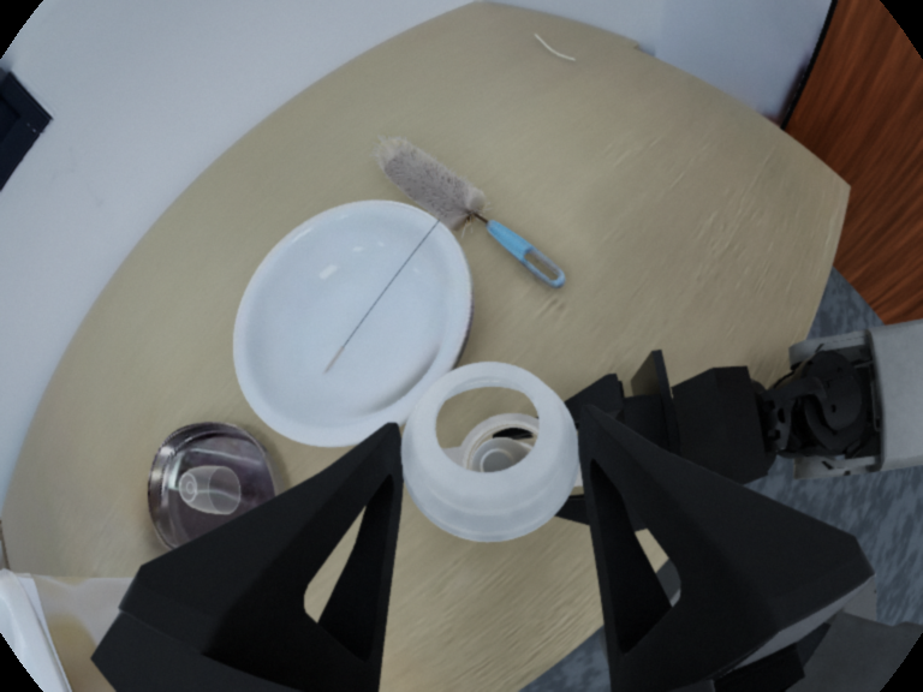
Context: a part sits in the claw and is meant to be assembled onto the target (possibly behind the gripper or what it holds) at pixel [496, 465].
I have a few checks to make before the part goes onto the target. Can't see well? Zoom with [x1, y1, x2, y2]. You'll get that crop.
[310, 340, 590, 620]
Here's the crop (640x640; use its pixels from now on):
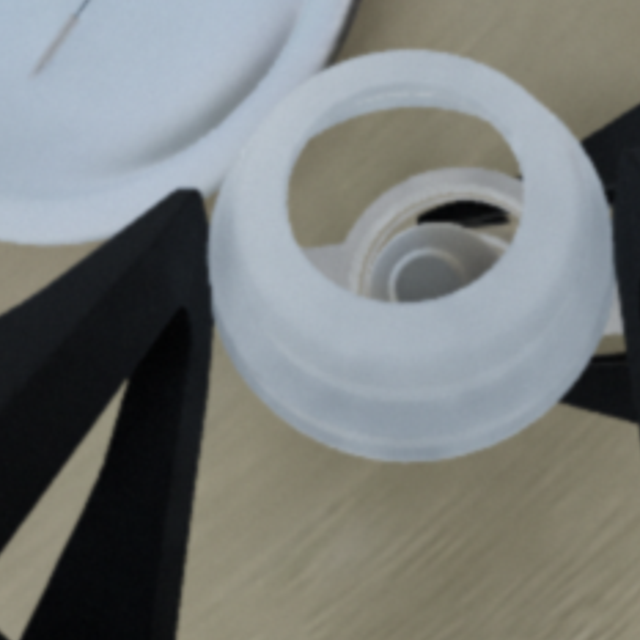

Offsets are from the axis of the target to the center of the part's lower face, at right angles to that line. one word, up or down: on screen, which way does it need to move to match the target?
down

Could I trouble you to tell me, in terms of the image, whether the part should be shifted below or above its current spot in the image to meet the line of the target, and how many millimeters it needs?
Below, 2.4 mm

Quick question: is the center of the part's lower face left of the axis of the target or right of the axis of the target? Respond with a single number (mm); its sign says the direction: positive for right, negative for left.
-0.4

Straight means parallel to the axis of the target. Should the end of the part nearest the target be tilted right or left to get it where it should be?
right

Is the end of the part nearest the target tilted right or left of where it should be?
left

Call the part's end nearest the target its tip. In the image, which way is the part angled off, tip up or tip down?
Tip down
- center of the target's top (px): (427, 286)
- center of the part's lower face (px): (411, 262)
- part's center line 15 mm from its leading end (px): (407, 218)
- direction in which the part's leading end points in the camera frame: [0.10, 0.59, 0.80]
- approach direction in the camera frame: [0.17, 0.34, 0.92]
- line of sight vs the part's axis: 19°
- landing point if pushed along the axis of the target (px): (424, 270)
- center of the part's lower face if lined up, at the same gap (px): (414, 281)
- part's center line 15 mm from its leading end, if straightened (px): (398, 254)
